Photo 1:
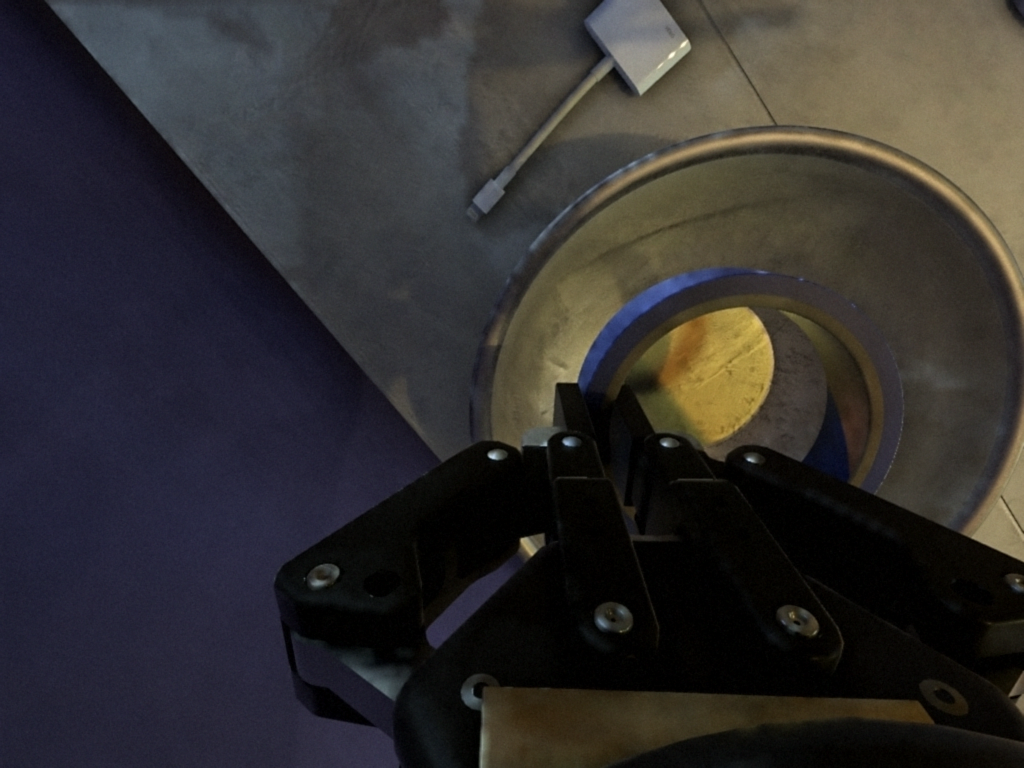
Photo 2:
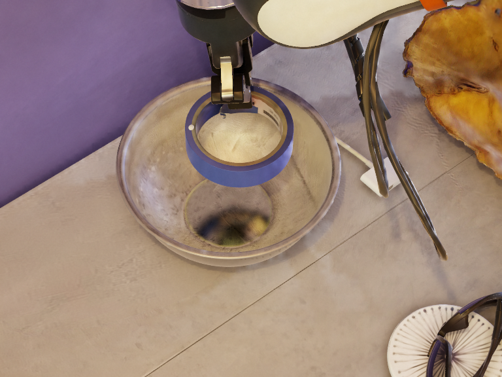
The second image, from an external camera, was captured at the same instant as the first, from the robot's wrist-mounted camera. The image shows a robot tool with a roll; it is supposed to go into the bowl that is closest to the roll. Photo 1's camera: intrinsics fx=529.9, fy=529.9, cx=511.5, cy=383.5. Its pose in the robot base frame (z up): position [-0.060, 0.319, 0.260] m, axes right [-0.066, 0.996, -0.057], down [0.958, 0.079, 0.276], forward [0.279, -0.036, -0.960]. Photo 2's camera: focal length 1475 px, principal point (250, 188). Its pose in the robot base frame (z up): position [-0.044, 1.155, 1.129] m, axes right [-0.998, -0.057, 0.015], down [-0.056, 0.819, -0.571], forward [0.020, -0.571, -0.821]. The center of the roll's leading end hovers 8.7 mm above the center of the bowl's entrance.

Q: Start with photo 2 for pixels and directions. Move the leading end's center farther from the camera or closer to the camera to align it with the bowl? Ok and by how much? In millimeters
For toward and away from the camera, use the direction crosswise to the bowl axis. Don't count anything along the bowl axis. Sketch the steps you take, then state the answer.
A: Photo 2: leading end at (239, 143), bowl at (228, 162)
Photo 1: leading end at (712, 408), bowl at (742, 425)
Let g be the gap along the axis, d the offset away from photo 2's camera, and s the offset to the right in photo 2
s ≈ 9.2 mm
In photo 2 it looks 16.8 mm out along the axis: 0.59 g + 0.81 d = 16.8
In photo 1 it looks -10.7 mm out along the axis: 0.47 g - 0.65 d - 0.59 s = -10.7
Solving: g = 8.7 mm, d = 14.4 mm
Answer: 14.4 mm closer
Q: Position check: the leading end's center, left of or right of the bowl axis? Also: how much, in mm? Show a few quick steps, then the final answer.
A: Leading end at (239, 143), bowl at (228, 162)
Gap along the axis ≈ 8.7 mm
Pushed straight in, it lands at (239, 149)
Its miss has a component of 10.4 px right
Scale that way ≈ 1.13 px/mm
Offset = 10.4 / 1.13 = 9.2 mm
Answer: 9.2 mm right
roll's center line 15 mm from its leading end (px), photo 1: (727, 423)
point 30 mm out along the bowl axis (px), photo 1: (777, 460)
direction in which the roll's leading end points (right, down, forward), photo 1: [0.05, -0.28, 0.96]
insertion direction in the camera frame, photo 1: [0.06, -0.28, 0.96]
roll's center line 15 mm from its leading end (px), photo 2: (239, 133)
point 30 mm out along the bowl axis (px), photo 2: (228, 142)
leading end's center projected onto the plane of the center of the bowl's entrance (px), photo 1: (704, 400)
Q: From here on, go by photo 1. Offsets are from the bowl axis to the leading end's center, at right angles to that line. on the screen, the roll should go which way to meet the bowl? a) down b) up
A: a
